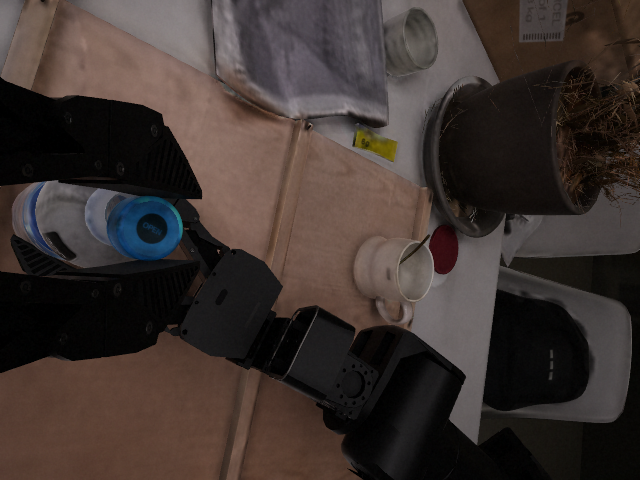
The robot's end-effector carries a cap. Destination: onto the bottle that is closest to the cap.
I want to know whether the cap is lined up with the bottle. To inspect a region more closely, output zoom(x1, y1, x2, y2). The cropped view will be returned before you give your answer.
zoom(70, 160, 210, 300)
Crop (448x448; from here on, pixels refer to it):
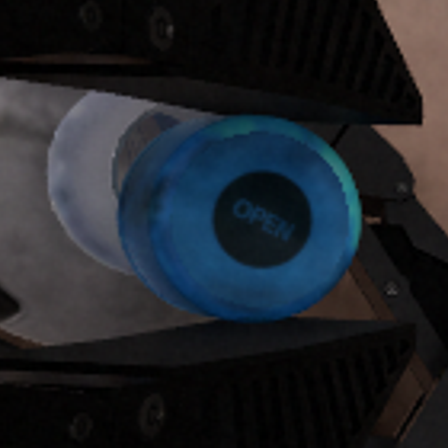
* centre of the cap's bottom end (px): (225, 216)
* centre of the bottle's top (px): (193, 175)
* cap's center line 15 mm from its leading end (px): (258, 219)
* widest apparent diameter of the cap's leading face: 209 px
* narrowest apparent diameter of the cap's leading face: 200 px
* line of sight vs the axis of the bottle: 17°
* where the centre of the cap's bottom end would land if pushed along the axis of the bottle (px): (218, 216)
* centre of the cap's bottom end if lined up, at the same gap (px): (200, 175)
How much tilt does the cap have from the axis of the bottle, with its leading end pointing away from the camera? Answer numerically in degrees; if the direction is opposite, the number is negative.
1
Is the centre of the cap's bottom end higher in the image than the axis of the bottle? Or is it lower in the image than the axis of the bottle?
lower
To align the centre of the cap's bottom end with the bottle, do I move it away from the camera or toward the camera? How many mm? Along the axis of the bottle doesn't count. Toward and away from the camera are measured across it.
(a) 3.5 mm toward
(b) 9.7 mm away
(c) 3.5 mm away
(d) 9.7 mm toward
a
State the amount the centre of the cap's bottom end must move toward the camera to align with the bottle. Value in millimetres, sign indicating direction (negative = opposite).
3.5
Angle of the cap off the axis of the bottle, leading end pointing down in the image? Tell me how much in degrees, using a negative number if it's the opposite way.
-1
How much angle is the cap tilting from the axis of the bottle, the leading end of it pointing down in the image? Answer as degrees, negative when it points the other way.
-1
